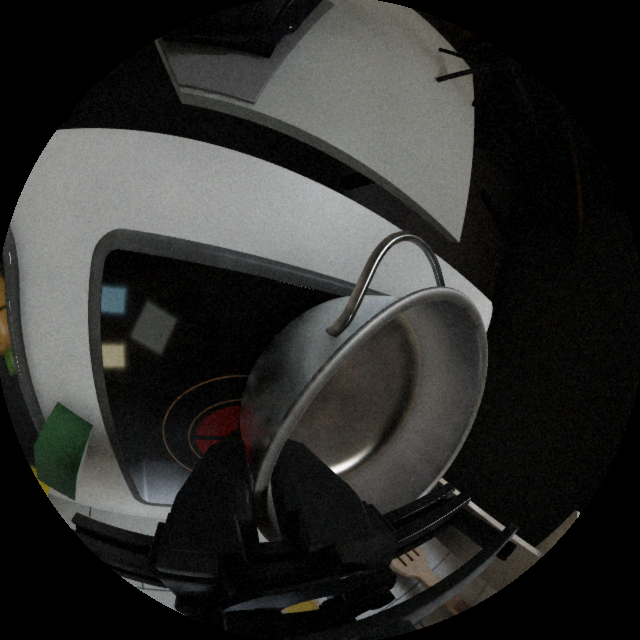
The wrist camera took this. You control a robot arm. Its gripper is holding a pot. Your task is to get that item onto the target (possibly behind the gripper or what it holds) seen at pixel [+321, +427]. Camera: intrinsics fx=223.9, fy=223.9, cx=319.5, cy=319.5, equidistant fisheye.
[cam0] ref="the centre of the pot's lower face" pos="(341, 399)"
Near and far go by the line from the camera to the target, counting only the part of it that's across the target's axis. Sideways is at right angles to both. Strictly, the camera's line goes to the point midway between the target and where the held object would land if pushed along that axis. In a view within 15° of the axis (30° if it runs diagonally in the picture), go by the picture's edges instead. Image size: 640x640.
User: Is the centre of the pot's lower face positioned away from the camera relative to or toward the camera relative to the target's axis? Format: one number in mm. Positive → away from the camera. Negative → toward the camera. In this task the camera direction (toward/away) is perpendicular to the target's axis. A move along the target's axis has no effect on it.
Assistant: -34
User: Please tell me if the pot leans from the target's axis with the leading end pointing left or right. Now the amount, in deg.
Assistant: 5° left
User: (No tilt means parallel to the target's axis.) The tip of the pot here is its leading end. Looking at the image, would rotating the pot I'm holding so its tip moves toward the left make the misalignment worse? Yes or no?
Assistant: Yes
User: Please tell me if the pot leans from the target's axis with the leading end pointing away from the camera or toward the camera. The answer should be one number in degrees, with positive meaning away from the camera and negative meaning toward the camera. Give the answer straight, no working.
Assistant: 8
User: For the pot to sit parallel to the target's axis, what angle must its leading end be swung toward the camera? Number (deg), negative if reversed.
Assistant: 8
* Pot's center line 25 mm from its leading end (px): (371, 421)
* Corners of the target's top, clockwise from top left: (106, 243), (457, 329), (388, 463), (142, 502)
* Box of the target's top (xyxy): [106, 243, 457, 502]
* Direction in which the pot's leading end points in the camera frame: [-0.47, -0.15, 0.87]
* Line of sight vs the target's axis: 54°
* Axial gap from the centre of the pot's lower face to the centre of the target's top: 18 mm
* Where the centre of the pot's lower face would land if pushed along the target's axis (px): (325, 381)
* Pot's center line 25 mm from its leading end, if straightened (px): (370, 428)
